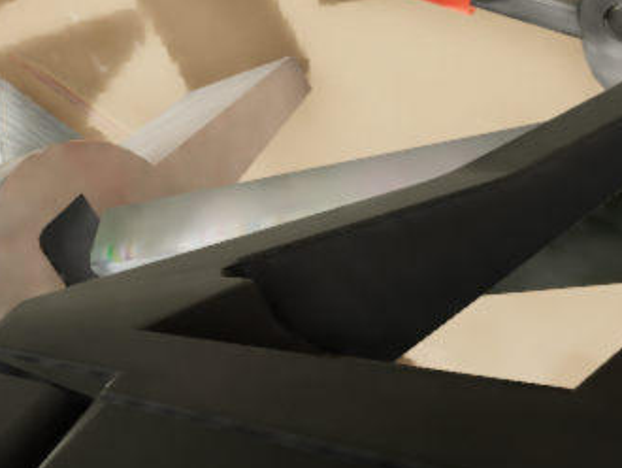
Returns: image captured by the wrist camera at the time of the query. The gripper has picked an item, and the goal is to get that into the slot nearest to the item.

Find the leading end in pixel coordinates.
[144, 270]

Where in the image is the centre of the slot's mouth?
[100, 277]

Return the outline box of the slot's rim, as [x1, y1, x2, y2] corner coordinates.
[32, 192, 162, 363]

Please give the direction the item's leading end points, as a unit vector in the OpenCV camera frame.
[-0.78, 0.23, 0.58]

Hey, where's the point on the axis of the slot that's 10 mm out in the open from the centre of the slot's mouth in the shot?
[134, 271]

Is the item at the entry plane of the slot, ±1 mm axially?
no

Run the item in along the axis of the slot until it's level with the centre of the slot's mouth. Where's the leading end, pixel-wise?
[102, 277]

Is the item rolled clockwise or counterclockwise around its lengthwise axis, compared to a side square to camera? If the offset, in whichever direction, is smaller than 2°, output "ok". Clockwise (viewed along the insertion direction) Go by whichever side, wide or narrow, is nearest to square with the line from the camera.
clockwise

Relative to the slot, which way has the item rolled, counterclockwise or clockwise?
counterclockwise

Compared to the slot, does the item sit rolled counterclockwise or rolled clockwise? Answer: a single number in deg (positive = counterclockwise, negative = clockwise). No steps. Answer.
28

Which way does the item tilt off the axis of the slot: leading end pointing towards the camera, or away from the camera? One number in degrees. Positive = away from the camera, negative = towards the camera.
-7

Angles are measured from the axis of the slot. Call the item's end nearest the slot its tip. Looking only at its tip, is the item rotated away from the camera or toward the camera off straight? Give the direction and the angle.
Toward the camera, 7°
